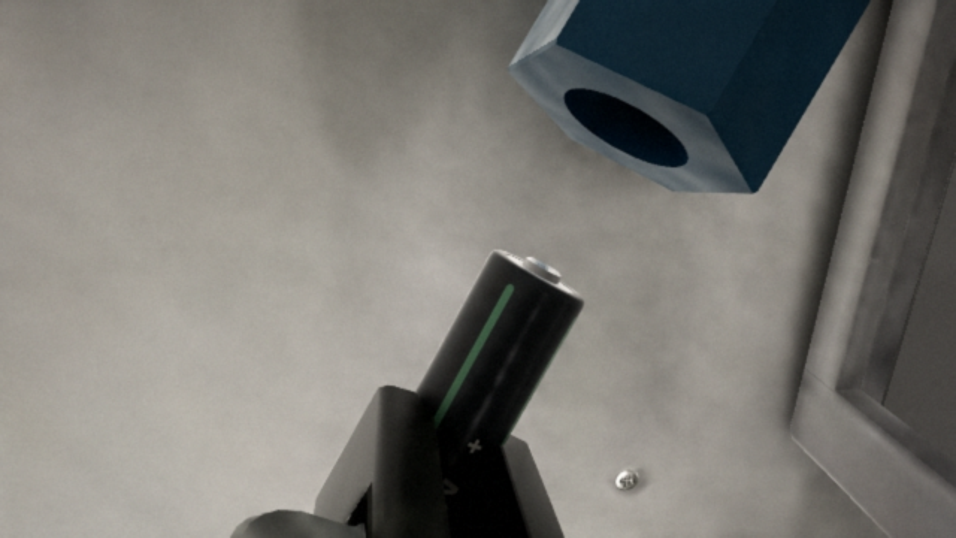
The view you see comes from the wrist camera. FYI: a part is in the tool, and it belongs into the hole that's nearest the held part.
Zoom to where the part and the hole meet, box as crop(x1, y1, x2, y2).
crop(300, 0, 820, 520)
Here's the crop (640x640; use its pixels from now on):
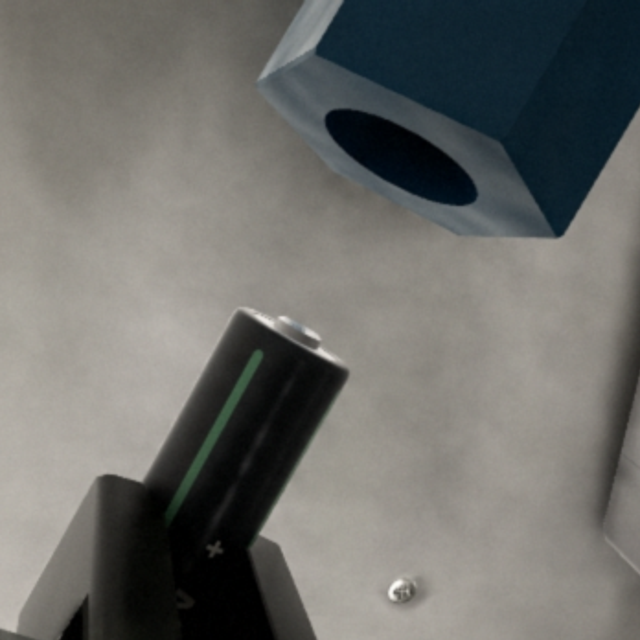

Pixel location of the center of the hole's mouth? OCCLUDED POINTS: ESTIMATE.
(398, 159)

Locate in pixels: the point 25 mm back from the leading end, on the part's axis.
(189, 520)

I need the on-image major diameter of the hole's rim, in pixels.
172 px

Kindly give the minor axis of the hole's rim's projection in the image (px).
56 px

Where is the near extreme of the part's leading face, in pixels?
(298, 331)

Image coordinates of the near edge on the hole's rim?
(414, 132)

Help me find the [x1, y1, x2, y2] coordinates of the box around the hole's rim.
[324, 108, 477, 205]

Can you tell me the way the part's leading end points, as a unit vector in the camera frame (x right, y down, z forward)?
[0.48, -0.87, -0.14]

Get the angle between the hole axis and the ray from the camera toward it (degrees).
72 deg

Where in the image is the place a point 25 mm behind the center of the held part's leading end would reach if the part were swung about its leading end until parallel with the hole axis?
(181, 527)

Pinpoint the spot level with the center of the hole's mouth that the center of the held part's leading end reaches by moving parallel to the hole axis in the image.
(397, 164)

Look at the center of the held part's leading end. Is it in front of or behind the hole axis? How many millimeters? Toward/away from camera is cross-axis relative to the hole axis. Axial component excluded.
Behind, 2 mm

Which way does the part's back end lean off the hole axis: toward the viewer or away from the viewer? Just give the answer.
Away

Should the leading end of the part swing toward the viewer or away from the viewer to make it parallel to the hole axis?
Away
